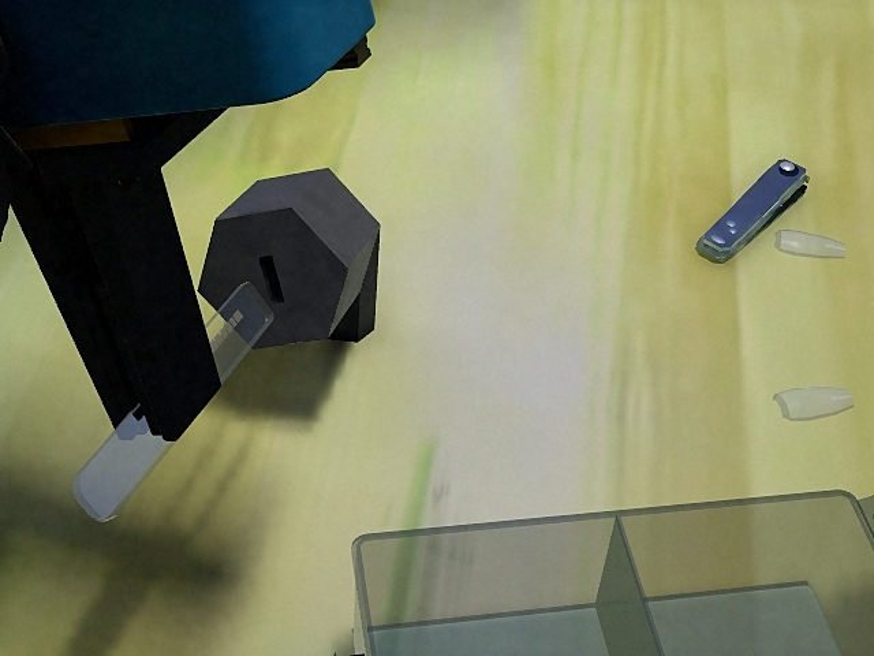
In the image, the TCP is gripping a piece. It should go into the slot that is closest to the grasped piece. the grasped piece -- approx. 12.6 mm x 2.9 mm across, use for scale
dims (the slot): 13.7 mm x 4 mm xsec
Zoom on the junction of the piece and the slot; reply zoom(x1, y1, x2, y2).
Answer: zoom(150, 220, 320, 390)
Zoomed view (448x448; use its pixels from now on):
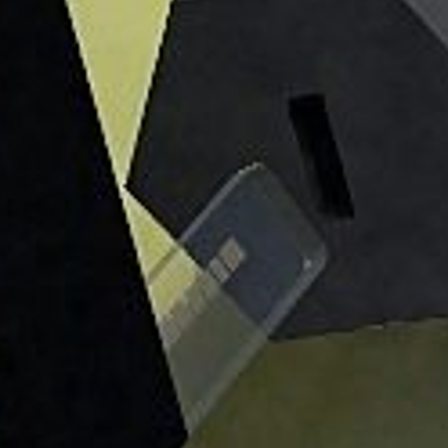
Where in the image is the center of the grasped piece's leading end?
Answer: (287, 210)
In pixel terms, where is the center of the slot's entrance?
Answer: (320, 158)
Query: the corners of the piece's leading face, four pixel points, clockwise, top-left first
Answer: (241, 166), (261, 157), (332, 254), (312, 263)
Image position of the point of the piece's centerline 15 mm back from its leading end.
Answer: (222, 288)
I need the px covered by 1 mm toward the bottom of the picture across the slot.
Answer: 9.2
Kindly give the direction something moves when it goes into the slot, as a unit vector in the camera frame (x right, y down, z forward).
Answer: [0.19, -0.37, 0.91]
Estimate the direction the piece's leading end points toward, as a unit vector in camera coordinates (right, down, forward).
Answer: [0.33, -0.52, 0.79]
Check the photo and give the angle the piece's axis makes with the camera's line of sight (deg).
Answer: 41°
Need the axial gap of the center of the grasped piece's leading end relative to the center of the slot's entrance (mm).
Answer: 8.5 mm
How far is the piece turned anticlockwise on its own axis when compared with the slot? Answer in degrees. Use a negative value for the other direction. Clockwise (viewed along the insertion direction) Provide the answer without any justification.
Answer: +19
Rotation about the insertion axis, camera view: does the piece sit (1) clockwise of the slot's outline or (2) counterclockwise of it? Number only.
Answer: 2
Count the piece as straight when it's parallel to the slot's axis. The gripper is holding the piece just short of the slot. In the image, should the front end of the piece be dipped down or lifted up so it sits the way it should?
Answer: down
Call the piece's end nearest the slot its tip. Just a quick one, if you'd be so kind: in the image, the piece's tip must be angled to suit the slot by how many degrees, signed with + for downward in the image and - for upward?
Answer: +11°
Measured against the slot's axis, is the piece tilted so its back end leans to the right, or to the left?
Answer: Left
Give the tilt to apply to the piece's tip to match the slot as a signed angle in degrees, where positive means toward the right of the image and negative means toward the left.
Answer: -8°
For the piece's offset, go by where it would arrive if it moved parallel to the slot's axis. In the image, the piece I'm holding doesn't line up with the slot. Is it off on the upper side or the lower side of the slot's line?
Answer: lower
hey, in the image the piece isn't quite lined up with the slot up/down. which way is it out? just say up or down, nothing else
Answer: down
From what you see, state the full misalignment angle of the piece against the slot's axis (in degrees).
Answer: 14°
